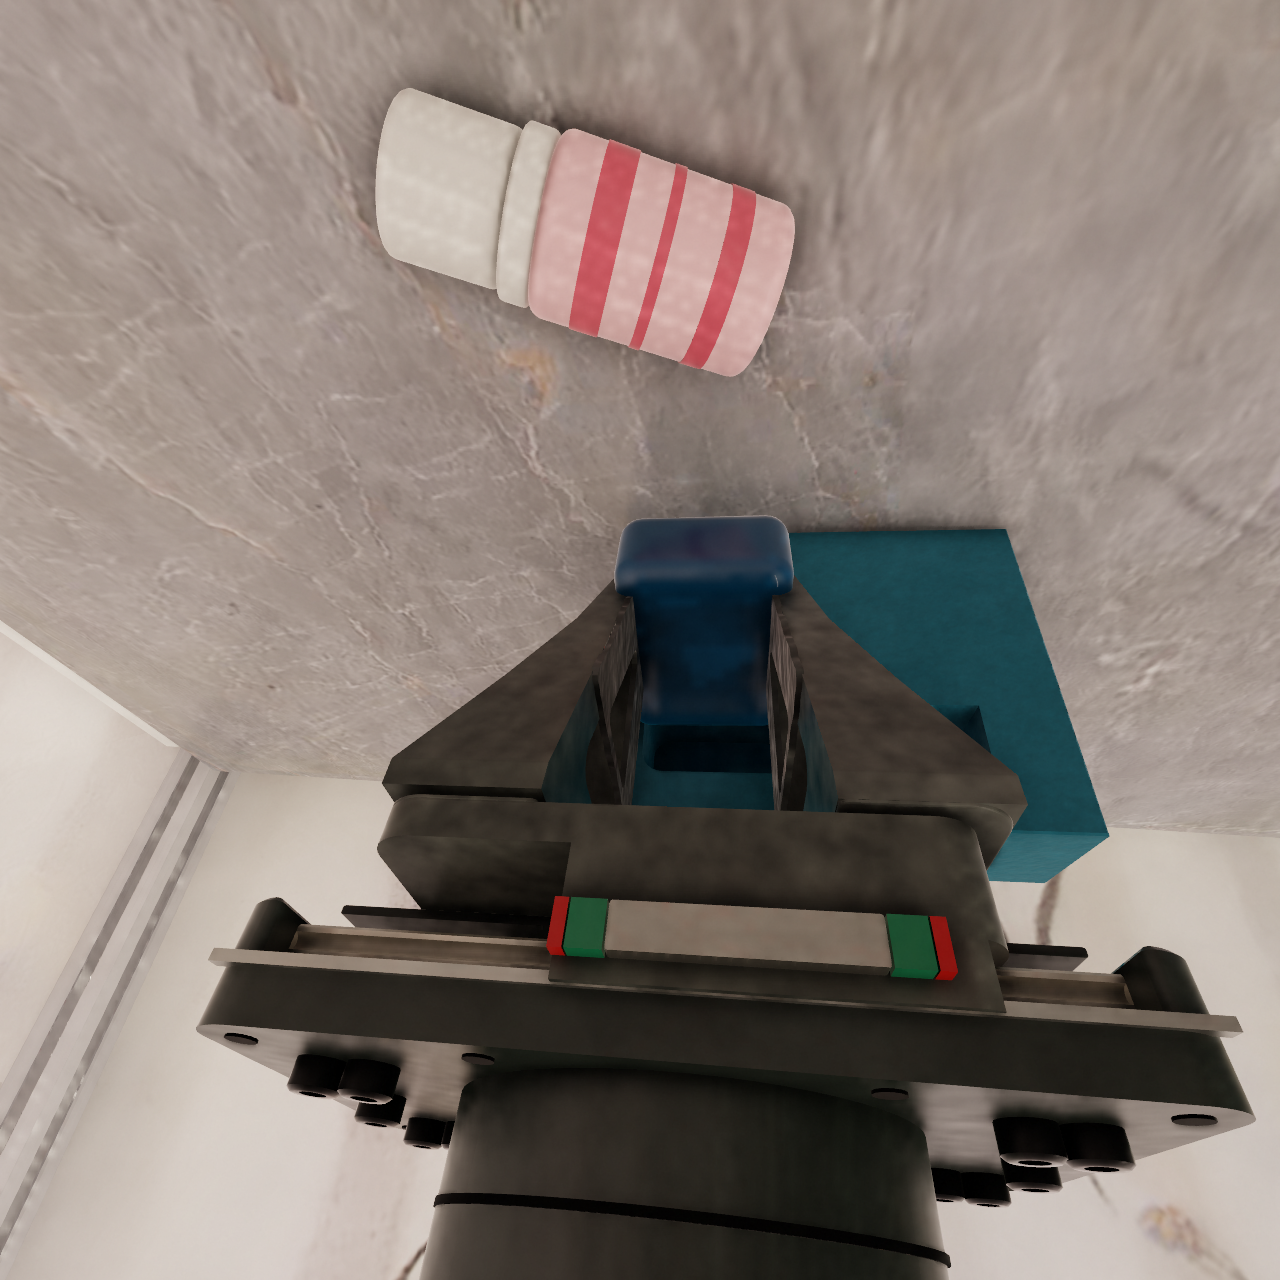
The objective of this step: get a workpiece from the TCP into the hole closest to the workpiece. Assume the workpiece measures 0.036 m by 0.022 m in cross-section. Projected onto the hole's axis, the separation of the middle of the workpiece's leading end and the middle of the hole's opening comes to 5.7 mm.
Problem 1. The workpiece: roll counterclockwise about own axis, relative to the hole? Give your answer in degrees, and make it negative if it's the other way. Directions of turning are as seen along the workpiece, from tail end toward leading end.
0
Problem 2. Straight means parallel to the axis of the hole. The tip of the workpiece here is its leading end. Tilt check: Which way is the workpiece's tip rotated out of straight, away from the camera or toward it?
The tip is rotated 11° toward the camera.
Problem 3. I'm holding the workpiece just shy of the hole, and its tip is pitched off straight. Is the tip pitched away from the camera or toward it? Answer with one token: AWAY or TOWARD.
TOWARD
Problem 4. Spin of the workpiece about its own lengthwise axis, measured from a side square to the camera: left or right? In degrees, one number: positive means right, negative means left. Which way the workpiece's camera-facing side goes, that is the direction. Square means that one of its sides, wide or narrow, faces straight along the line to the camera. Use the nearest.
-1
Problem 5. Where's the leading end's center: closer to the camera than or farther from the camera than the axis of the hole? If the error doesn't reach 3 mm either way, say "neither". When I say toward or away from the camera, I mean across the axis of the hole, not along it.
Farther
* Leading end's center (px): (706, 699)
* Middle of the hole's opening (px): (716, 730)
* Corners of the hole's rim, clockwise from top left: (646, 690), (787, 692), (792, 773), (640, 770)
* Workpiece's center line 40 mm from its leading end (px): (703, 575)
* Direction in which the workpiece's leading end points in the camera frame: [0.08, 0.72, 0.69]
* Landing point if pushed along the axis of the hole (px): (706, 710)
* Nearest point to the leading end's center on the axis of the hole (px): (715, 719)
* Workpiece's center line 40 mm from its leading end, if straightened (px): (703, 601)
